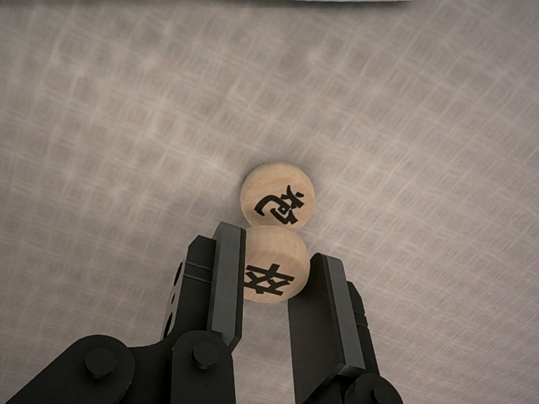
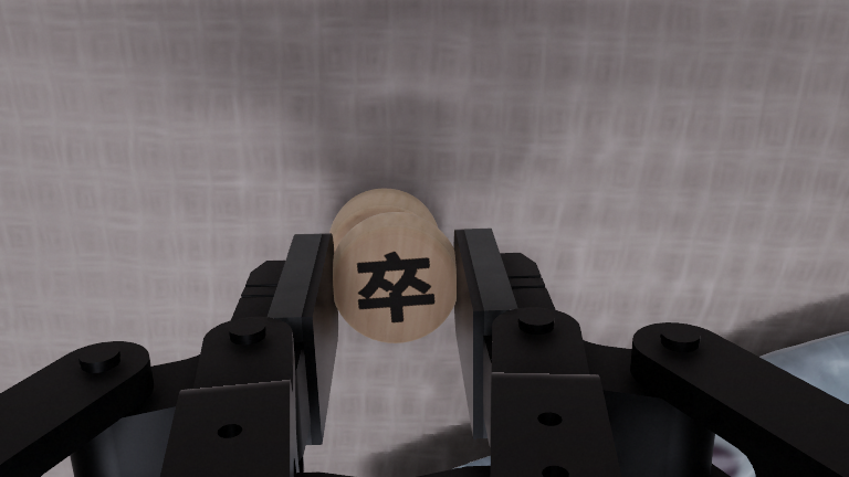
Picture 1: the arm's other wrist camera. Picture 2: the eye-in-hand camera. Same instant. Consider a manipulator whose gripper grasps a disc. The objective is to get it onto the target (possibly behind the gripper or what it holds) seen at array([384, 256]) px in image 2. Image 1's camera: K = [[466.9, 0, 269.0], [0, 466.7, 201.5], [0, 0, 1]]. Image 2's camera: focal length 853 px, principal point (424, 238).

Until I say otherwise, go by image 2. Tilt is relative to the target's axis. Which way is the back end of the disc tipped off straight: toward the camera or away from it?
The back end is tipped toward the camera.

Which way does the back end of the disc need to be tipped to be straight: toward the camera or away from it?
The back end needs to be tipped away from the camera.

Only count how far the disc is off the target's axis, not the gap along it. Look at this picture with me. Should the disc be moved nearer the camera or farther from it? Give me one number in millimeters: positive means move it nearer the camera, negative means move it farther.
-6.6 mm
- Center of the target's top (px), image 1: (279, 207)
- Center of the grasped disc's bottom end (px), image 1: (267, 250)
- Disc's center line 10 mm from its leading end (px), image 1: (266, 277)
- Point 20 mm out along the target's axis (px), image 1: (286, 245)
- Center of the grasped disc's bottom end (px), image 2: (395, 267)
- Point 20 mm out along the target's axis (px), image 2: (381, 307)
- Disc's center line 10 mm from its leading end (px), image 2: (395, 286)
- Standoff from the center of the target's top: 16.0 mm
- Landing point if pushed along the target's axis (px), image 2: (396, 229)
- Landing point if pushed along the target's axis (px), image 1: (263, 220)
